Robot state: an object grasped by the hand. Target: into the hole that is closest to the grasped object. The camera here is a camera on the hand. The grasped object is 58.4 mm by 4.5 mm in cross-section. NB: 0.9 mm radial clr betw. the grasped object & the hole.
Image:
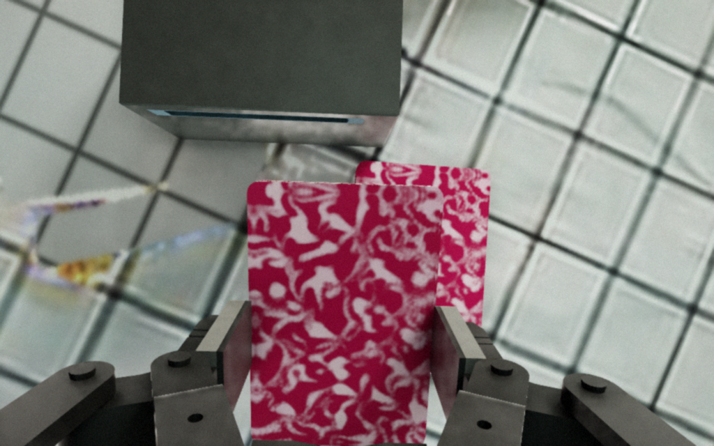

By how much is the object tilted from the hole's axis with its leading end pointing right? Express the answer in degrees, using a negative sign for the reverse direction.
-1
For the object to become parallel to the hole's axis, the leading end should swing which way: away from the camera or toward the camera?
away
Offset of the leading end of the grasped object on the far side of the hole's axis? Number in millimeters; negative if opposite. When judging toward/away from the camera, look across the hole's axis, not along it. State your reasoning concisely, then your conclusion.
Leading end at (346, 182), hole at (258, 116)
Gap along the axis ≈ 22.5 mm
Pushed straight in, it lands at (349, 107)
Its miss has a component of 15.4 px toward the camera
Scale that way ≈ 0.78 px/mm
Offset = 15.4 / 0.78 = 19.7 mm
=> -19.7
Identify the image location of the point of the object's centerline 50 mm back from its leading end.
(341, 337)
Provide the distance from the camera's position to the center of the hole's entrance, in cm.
16.8 cm
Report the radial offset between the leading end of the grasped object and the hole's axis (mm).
34.7 mm
